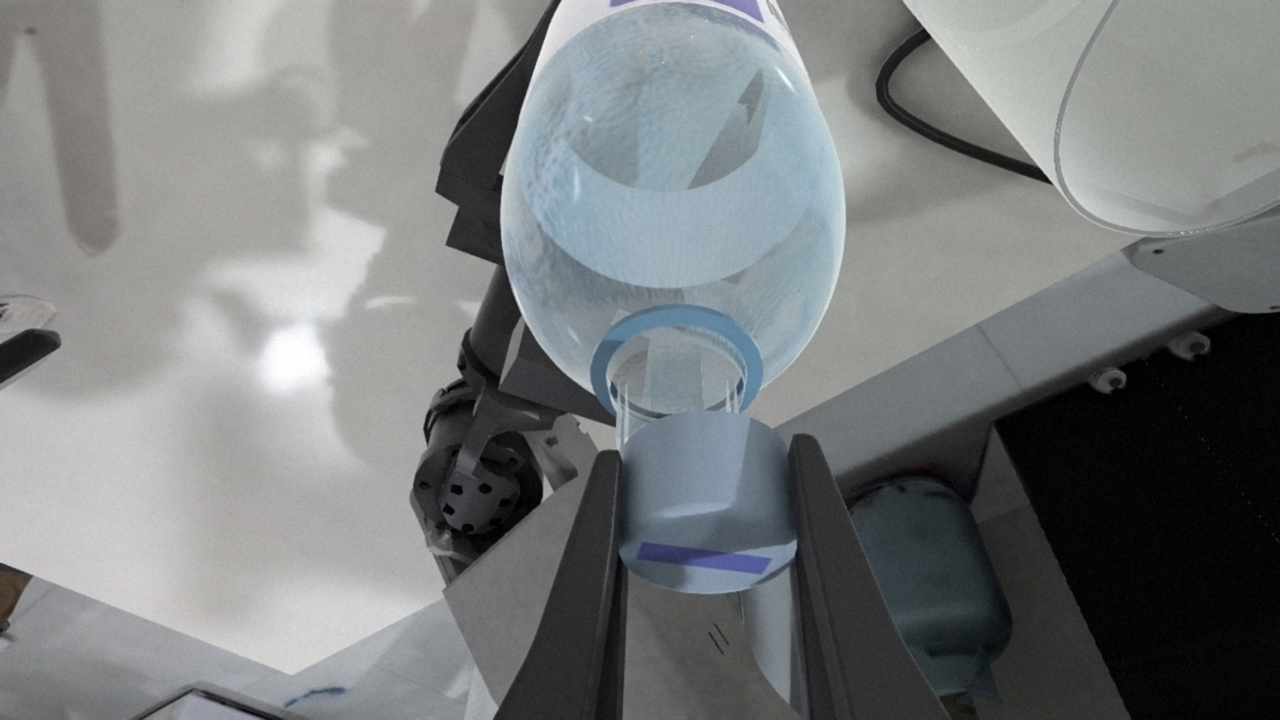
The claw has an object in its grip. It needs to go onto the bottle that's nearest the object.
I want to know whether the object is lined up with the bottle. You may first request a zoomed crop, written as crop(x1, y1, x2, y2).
crop(570, 290, 900, 620)
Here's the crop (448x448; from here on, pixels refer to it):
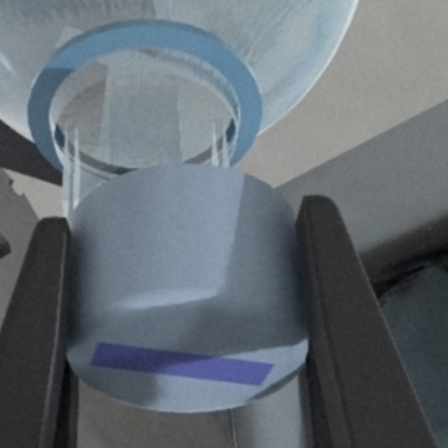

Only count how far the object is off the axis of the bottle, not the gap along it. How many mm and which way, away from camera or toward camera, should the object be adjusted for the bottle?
0.7 mm toward the camera.

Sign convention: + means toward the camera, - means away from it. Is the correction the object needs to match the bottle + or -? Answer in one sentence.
The correction is +.

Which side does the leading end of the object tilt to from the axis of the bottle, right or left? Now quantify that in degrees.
Right, 1°

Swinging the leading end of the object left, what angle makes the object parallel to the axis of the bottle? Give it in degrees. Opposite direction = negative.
1

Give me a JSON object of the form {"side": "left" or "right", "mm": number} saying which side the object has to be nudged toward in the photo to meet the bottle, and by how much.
{"side": "left", "mm": 4.2}

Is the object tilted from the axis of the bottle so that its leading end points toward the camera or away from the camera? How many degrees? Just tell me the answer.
Toward, 5°

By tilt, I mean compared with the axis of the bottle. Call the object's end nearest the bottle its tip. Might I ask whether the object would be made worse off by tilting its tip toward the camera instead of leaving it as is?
Yes

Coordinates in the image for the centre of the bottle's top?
(147,220)

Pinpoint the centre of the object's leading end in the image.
(181,235)

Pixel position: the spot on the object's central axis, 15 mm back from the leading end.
(185,343)

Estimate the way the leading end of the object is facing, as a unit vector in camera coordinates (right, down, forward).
[0.03, -0.73, 0.68]

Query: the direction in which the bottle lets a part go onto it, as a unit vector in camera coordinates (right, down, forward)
[0.01, -0.67, 0.74]

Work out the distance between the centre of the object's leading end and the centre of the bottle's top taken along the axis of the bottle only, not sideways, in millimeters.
2.0 mm

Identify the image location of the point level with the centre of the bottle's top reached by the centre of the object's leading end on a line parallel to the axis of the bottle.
(181,222)

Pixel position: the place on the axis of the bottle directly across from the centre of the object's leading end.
(148,233)

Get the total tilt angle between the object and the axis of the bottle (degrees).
5°
